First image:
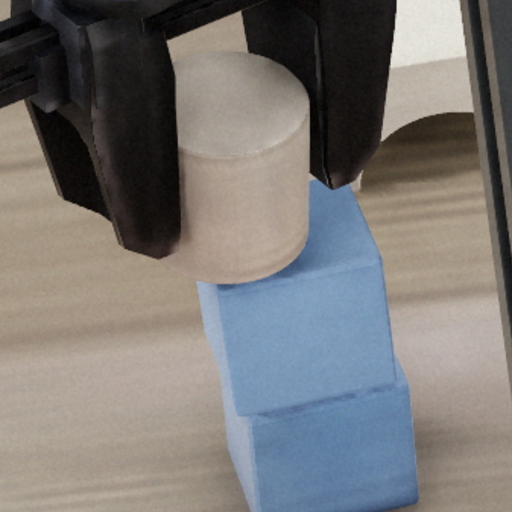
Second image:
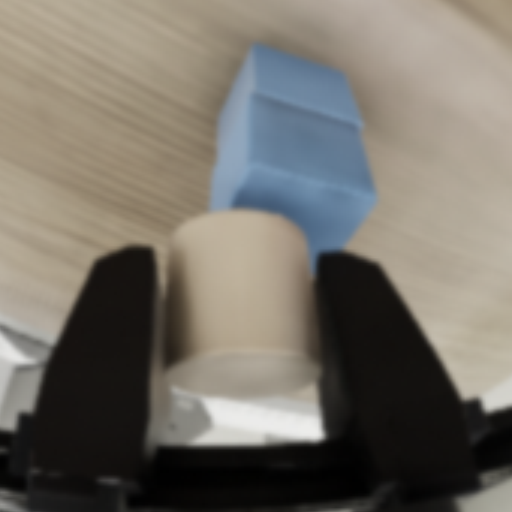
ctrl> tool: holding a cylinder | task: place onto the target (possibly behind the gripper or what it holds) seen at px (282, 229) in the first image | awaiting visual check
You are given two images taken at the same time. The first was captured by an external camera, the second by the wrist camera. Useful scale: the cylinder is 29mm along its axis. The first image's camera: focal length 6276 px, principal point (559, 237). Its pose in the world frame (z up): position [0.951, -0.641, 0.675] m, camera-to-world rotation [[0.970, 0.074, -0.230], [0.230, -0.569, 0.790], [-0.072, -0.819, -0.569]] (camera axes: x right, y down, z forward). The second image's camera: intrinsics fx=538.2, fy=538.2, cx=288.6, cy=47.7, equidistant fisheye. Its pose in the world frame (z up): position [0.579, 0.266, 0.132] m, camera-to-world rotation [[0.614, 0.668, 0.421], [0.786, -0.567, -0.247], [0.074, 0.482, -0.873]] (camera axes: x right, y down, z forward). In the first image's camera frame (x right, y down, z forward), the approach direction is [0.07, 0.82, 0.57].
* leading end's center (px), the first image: (225, 232)
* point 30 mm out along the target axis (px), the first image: (265, 86)
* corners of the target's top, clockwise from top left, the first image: (183, 203), (345, 169), (383, 256), (217, 291)
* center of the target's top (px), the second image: (290, 230)
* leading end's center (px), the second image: (237, 246)
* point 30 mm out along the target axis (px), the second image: (302, 350)
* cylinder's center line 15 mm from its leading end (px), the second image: (240, 311)
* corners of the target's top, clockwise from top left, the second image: (250, 166), (381, 201), (322, 279), (204, 253)
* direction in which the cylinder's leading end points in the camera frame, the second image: [-0.09, -0.60, 0.79]
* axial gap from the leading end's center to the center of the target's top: 4.6 mm
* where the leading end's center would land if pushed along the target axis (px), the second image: (237, 230)
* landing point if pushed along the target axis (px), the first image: (228, 254)

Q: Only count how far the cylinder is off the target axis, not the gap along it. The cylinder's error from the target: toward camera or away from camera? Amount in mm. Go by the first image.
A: Toward camera, 5.5 mm.

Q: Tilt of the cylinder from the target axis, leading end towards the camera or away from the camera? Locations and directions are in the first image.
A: away

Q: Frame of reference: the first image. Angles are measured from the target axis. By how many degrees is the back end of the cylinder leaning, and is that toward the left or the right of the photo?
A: 5.3°, toward the right.

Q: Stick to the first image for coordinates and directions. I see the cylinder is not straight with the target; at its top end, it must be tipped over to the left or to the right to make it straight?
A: It must be tipped to the left.

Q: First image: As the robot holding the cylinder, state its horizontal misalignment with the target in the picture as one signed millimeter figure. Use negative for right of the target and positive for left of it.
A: +9.8 mm

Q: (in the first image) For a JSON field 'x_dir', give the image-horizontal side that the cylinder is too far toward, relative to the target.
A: left

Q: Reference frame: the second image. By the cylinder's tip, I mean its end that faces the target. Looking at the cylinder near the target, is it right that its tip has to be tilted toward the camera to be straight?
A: No

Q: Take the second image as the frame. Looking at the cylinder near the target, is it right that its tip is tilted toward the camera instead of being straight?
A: Yes
